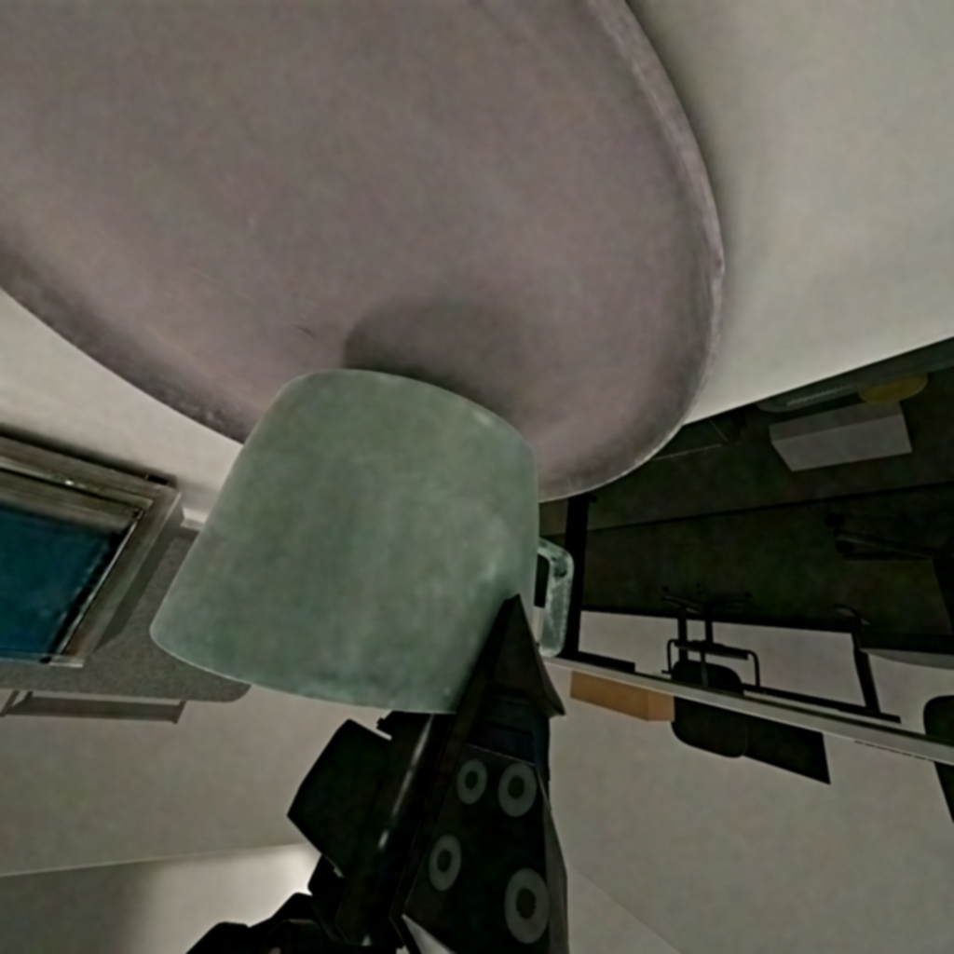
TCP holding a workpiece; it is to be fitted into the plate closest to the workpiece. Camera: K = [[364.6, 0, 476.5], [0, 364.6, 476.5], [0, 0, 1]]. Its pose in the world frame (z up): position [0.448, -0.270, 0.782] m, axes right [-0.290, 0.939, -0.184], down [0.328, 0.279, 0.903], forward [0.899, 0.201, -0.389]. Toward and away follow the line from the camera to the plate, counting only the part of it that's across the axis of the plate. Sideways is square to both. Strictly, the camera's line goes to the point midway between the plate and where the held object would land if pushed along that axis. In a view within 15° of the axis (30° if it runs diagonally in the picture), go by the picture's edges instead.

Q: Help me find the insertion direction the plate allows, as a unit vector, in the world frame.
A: [0.00, 0.00, -1.00]
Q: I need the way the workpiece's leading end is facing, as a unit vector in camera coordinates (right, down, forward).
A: [0.20, -0.93, 0.31]
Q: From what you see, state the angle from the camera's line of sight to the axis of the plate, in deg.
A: 60°
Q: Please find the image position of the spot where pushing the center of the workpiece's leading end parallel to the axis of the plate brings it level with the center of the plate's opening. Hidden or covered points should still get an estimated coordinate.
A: (420, 415)
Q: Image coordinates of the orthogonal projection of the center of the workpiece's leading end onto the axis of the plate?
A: (344, 416)
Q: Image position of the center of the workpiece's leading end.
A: (414, 438)
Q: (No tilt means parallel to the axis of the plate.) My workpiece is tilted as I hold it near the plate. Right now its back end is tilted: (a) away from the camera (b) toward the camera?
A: a
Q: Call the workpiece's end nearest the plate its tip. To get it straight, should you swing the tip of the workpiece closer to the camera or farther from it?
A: farther
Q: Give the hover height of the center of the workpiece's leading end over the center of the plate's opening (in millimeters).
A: 12.3 mm
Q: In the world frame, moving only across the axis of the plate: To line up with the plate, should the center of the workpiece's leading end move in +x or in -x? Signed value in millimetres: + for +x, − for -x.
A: -0.8
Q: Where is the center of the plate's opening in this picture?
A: (354, 393)
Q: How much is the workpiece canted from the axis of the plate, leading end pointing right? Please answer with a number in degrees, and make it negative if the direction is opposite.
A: -1
